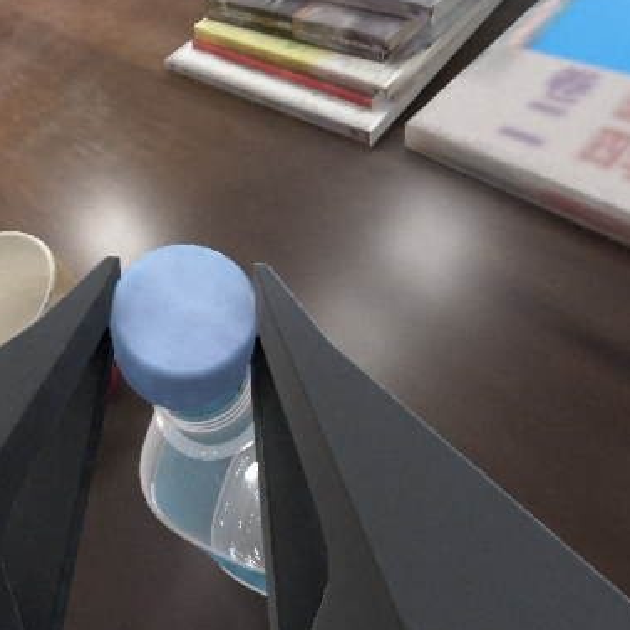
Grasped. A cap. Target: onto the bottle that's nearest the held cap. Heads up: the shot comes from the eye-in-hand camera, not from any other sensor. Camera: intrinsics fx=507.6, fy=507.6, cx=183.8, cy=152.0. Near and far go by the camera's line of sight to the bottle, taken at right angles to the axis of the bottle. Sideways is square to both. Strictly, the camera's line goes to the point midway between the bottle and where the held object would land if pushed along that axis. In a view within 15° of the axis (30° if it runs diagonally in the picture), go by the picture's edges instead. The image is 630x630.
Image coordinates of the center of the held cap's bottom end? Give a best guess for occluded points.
x=183, y=339
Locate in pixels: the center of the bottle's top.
x=197, y=363
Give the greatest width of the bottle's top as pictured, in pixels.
115
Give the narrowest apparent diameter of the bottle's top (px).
104
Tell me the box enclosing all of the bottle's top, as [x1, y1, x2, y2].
[143, 313, 252, 422]
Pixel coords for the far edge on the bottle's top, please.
x=174, y=320
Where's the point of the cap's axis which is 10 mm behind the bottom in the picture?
x=183, y=317
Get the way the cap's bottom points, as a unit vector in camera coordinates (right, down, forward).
[-0.01, 0.71, 0.70]
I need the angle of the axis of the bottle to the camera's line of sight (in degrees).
29
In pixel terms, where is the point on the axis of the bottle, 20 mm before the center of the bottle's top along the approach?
x=175, y=321
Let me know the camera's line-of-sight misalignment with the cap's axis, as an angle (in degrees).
25
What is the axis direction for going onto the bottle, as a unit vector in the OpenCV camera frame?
[0.26, 0.72, 0.65]
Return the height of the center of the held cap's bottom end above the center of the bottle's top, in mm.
13
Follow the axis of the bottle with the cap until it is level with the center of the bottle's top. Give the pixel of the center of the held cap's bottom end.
x=197, y=365
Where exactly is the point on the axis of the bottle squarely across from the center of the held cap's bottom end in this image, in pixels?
x=183, y=336
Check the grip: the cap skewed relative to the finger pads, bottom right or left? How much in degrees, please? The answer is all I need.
0°
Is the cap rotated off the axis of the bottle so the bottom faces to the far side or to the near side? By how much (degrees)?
9° to the far side
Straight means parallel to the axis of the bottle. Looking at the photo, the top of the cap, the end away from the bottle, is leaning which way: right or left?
right
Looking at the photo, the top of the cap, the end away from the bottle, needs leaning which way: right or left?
left
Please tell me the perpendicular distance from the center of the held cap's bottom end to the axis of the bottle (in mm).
1
